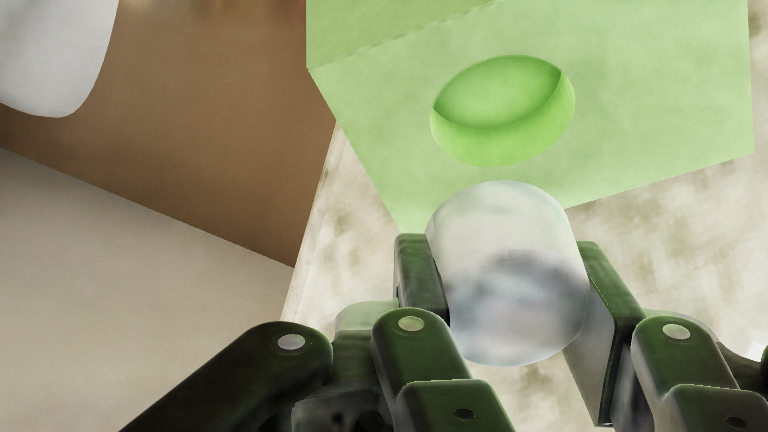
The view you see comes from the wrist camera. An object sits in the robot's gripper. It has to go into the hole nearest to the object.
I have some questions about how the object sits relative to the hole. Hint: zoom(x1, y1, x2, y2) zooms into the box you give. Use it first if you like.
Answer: zoom(270, 30, 670, 430)
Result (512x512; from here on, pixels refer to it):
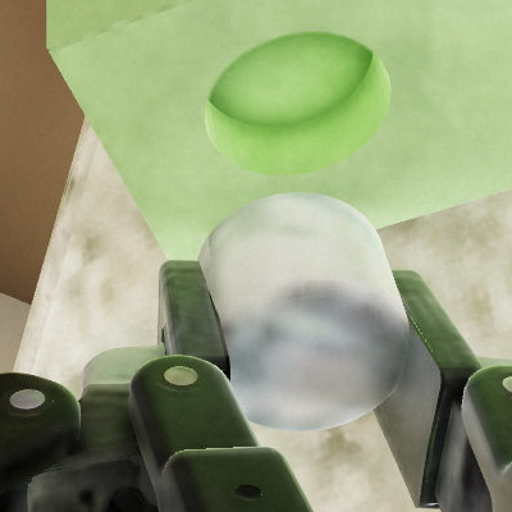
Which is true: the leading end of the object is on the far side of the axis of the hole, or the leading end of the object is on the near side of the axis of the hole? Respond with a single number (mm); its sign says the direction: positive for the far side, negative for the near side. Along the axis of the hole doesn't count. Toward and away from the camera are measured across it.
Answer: 9
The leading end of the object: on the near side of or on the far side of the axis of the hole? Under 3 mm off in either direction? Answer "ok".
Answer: far side
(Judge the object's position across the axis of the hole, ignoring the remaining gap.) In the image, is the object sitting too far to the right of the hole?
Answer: No
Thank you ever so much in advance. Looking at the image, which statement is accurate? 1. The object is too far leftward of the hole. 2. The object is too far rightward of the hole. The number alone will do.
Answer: 1
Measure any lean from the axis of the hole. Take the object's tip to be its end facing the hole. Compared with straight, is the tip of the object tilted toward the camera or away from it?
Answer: The tip is tilted 11.7° away from the camera.
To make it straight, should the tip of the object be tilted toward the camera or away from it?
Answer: The tip should be tilted 11.7° toward the camera.
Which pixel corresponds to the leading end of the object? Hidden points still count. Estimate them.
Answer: [289, 270]
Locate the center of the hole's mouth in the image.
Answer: [297, 108]
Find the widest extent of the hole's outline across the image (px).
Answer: 190 px
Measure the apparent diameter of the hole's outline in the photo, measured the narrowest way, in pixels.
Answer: 139 px
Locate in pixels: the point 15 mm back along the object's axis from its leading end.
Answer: [302, 331]
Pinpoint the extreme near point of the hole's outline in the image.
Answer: [281, 35]
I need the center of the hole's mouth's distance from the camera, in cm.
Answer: 18.2 cm
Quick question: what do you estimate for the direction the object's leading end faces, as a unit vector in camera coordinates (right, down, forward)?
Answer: [-0.02, -0.59, 0.81]
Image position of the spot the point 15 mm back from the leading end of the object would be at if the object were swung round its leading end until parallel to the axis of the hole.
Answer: [305, 344]
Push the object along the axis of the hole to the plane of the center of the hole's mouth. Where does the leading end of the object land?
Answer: [264, 153]
